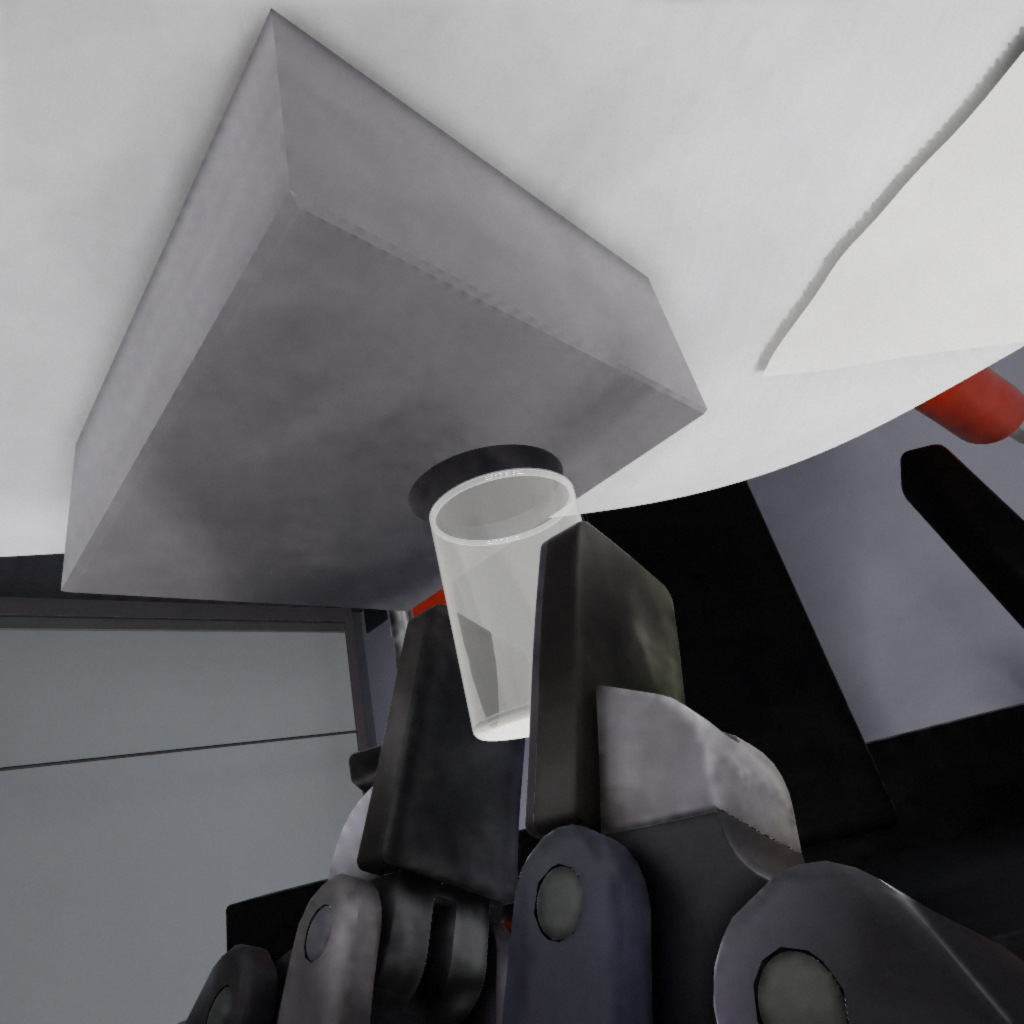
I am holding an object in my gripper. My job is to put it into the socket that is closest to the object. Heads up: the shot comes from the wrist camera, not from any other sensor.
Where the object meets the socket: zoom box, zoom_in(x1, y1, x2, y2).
zoom_in(340, 400, 620, 680)
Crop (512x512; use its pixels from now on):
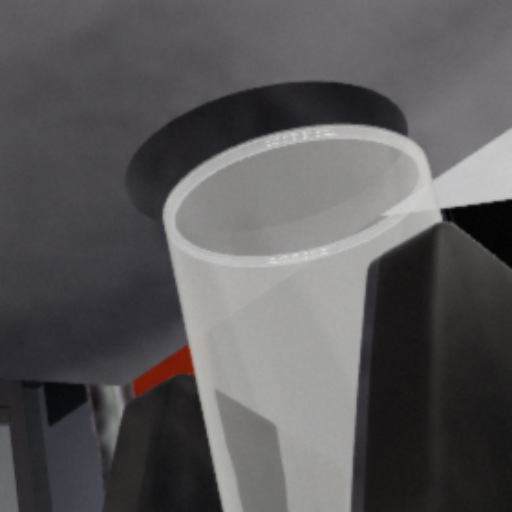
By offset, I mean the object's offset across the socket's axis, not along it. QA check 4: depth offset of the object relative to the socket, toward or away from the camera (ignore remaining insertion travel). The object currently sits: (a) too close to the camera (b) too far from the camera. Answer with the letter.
b
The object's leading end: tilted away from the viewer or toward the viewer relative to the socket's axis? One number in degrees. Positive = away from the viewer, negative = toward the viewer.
0.8
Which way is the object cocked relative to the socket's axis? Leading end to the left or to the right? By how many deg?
0.9 degrees right
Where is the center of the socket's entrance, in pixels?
(268, 164)
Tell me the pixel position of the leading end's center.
(297, 197)
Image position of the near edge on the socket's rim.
(249, 89)
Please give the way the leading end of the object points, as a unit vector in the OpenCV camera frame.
[-0.21, -0.87, 0.45]
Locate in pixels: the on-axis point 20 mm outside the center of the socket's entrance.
(320, 378)
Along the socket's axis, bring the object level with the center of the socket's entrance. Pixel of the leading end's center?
(292, 177)
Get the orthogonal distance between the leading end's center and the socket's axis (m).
0.0038
